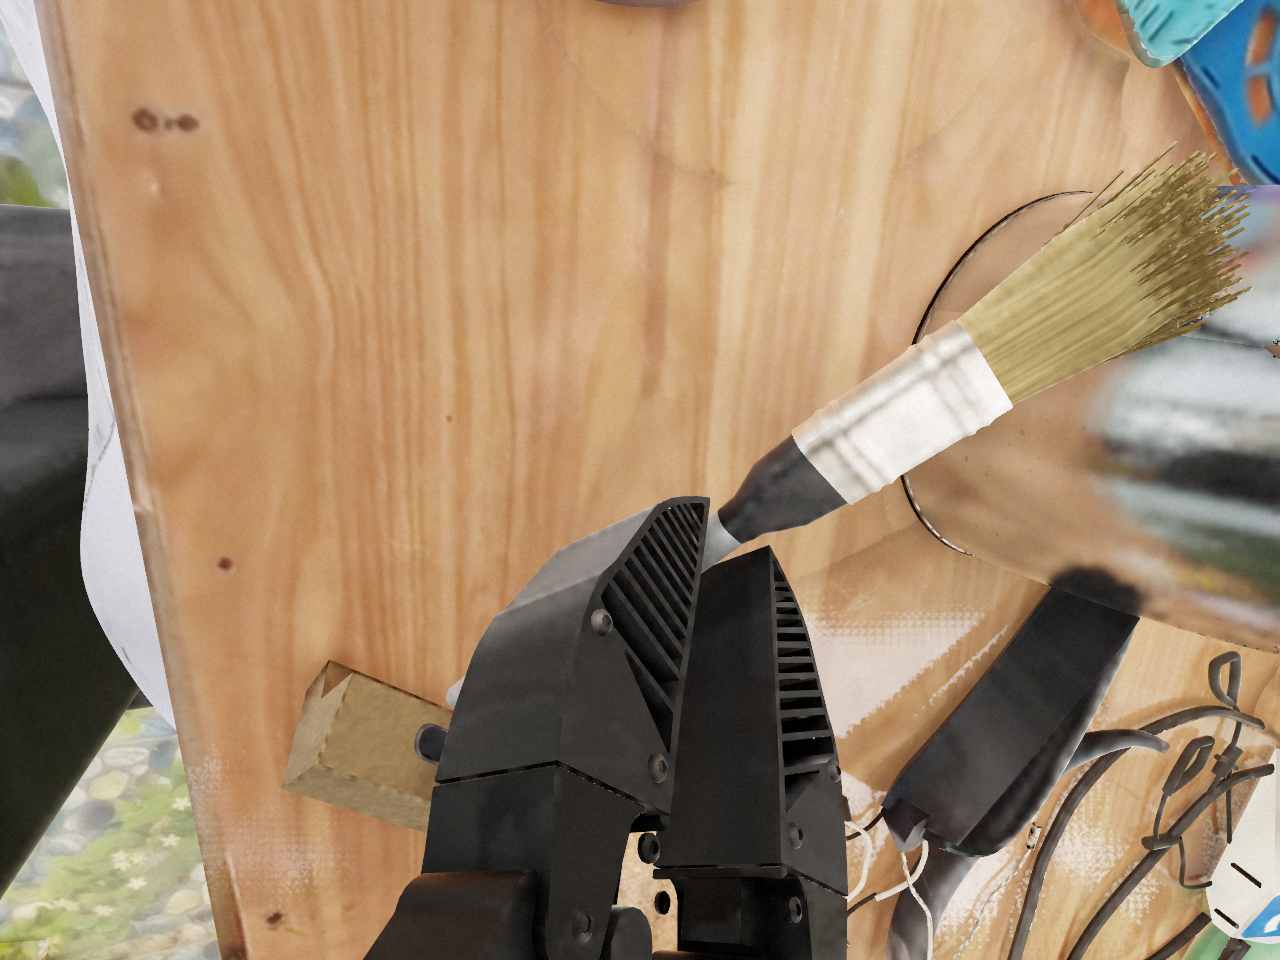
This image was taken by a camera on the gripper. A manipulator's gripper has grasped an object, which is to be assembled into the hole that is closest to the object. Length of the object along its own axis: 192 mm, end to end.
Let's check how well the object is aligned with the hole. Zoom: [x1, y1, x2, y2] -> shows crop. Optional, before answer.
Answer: [380, 640, 510, 770]
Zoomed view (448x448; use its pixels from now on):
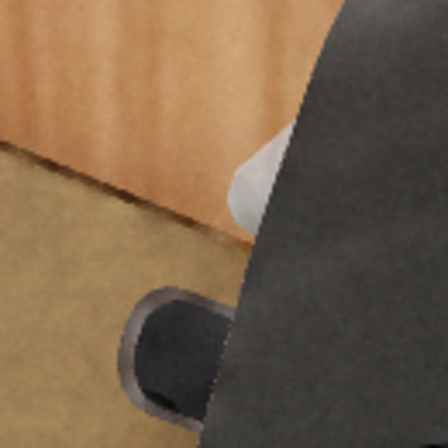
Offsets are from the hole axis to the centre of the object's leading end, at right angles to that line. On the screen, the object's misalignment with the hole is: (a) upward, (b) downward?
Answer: (a) upward
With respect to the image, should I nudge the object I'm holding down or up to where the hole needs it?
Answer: down
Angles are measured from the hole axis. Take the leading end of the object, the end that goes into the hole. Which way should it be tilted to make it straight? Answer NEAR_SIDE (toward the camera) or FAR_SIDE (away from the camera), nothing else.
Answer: FAR_SIDE
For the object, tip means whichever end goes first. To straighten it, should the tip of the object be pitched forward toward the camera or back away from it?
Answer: The tip should be pitched back away from the camera.
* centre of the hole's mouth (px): (213, 368)
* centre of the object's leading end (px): (276, 208)
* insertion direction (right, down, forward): [-0.69, 0.54, 0.49]
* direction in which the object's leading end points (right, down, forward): [-0.74, 0.54, 0.39]
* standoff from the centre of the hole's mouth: 16.0 mm
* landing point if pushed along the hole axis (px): (173, 276)
